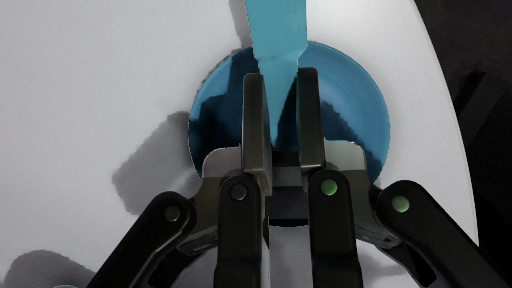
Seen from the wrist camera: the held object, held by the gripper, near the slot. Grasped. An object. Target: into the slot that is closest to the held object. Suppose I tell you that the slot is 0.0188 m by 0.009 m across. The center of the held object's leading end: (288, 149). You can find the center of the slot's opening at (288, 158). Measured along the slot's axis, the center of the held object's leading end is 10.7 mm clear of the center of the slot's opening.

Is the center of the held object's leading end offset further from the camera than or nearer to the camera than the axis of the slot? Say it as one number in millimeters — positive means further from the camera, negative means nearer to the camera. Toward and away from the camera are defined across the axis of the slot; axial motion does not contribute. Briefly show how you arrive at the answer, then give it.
Leading end at (288, 149), slot at (288, 158)
Gap along the axis ≈ 10.7 mm
Pushed straight in, it lands at (290, 164)
Its miss has a component of 5.8 px nearer to the camera
Scale that way ≈ 1.84 px/mm
Offset = 5.8 / 1.84 = 3.2 mm
Answer: -3.2
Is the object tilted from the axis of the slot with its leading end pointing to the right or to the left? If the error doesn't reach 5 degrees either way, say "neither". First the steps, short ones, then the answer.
Leading end at (288, 149)
50 mm back along its center line: (278, 66)
If it were straight, that would be at (276, 59)
The difference has a component of 0.6 px to the right
At about 3.05 px/mm, that's 0.6 / 3.05 = 0.2 mm
Its rear end leans asin(0.2 / 50) = 0° that way
Answer: neither
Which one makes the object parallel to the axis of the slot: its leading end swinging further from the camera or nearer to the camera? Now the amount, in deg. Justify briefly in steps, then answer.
If it were straight, the object would be seen about 37° from end-on
It's seen about 33° from end-on
Its rear end leans 37 - 33 = 4° nearer to the camera, so its leading end points further from the camera
Answer: nearer, 4 degrees
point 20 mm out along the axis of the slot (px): (284, 130)
